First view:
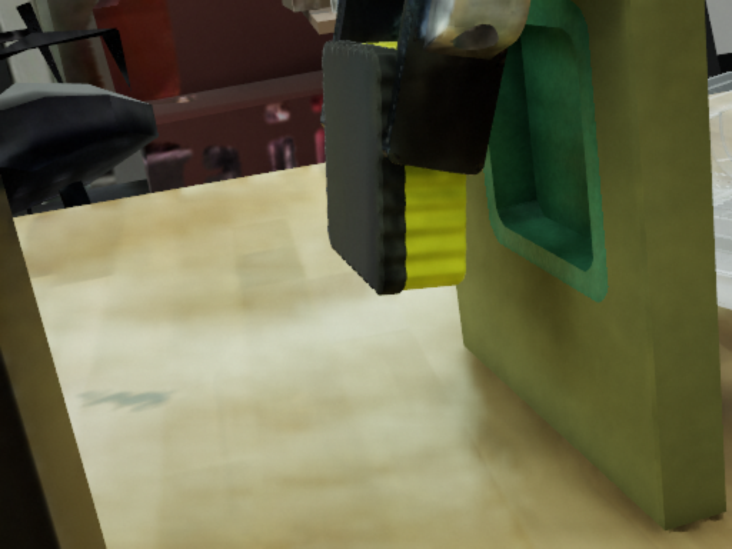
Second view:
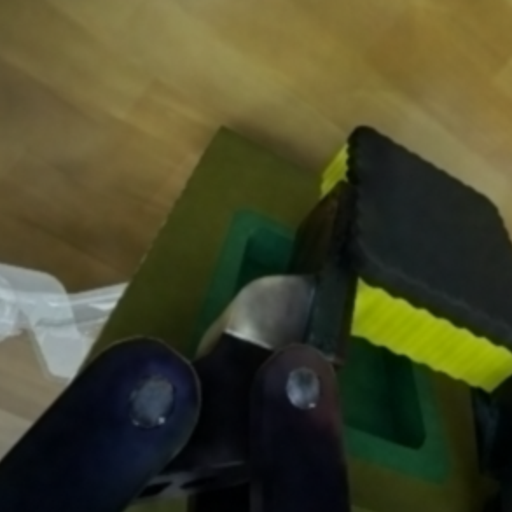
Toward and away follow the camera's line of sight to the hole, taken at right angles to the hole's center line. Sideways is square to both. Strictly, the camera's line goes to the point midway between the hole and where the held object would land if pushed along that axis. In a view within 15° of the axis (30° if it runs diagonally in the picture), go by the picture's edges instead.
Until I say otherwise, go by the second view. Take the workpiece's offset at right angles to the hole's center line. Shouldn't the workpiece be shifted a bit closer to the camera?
Yes
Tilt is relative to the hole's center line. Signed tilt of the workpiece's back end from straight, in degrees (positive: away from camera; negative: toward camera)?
-6°
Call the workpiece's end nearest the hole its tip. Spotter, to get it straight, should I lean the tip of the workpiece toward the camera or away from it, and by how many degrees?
Toward the camera, 6°
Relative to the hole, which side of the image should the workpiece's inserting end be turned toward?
Right
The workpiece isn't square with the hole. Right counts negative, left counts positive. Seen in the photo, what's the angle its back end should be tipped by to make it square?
5°
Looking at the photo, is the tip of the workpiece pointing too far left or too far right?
It's pointing too far left.
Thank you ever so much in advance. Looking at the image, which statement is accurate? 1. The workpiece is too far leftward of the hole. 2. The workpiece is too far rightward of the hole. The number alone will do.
2
